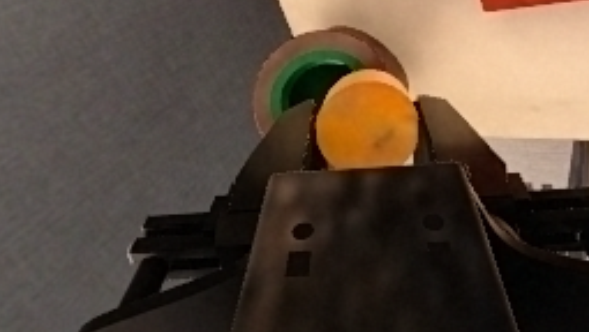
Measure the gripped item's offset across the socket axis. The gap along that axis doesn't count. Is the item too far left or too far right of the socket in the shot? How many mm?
Right, 14.2 mm
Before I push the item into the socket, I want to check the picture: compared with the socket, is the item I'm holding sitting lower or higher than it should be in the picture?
lower
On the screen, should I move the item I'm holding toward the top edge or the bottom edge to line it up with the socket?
top
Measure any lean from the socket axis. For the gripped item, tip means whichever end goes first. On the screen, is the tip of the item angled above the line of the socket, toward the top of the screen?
Yes
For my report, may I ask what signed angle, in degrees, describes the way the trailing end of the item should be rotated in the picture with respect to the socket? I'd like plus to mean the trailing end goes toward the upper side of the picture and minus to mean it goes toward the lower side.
+11°
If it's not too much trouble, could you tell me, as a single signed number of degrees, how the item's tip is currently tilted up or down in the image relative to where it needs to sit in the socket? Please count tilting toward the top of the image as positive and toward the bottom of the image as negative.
+11°
